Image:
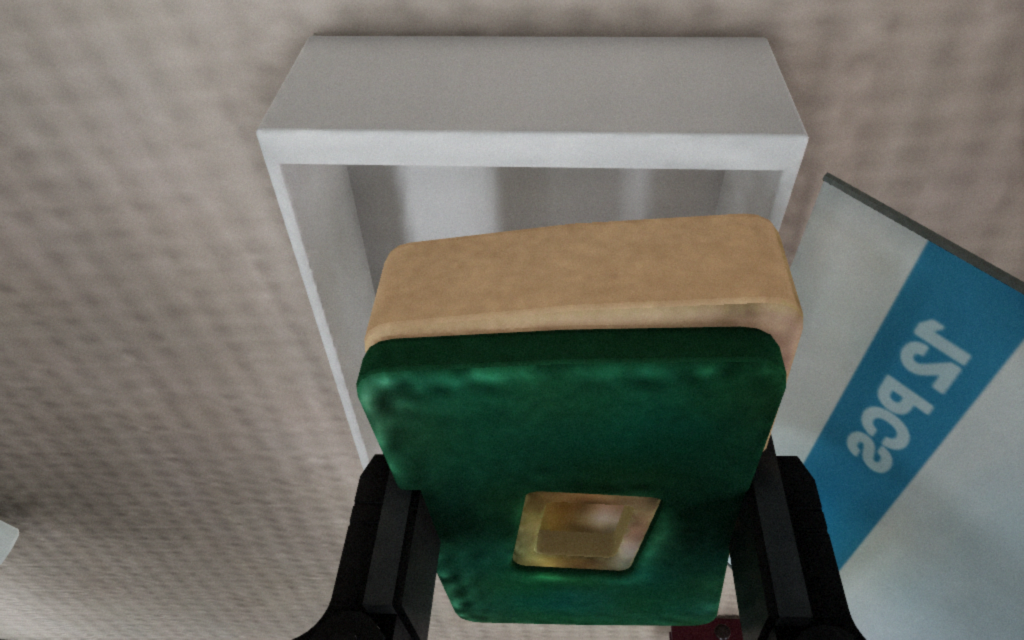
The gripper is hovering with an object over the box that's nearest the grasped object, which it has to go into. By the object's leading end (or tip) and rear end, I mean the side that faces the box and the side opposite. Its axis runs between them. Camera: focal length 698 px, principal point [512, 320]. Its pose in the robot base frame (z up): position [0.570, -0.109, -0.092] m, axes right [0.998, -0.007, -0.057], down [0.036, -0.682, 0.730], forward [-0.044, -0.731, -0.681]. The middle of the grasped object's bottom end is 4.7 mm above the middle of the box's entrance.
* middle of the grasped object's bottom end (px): [576, 411]
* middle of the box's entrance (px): [527, 391]
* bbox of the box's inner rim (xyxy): [280, 163, 790, 524]
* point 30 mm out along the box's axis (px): [521, 509]
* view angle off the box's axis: 53 deg
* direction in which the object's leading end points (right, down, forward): [0.06, -0.74, 0.67]
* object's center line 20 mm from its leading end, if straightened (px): [576, 490]
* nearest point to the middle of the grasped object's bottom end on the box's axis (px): [527, 407]
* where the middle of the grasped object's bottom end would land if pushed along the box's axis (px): [576, 394]

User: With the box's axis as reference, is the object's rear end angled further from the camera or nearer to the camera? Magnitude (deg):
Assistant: 1 deg further

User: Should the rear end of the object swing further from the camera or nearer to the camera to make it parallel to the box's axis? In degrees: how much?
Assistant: 1 deg nearer

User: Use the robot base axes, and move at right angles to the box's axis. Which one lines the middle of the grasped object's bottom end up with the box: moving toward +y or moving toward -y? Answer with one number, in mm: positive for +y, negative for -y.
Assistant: 0.6

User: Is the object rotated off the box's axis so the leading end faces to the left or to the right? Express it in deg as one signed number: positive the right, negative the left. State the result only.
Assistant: 0

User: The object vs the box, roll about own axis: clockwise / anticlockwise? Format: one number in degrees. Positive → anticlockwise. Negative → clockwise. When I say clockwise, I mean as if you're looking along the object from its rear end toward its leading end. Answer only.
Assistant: 5

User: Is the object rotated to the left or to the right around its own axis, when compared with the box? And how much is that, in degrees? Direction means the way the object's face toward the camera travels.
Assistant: 5 deg left

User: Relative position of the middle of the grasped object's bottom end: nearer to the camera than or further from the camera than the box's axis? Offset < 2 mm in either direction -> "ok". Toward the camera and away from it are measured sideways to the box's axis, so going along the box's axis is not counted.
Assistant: ok

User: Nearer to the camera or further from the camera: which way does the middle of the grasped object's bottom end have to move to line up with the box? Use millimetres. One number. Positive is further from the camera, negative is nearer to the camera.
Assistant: -0.8

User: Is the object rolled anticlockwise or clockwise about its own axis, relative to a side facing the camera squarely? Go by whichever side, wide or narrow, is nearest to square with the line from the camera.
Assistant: anticlockwise

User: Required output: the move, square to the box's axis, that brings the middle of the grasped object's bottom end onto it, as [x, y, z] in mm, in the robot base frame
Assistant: [-11.2, 0.6, 0.0]

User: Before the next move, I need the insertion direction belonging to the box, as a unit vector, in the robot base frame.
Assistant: [0.00, 0.00, -1.00]
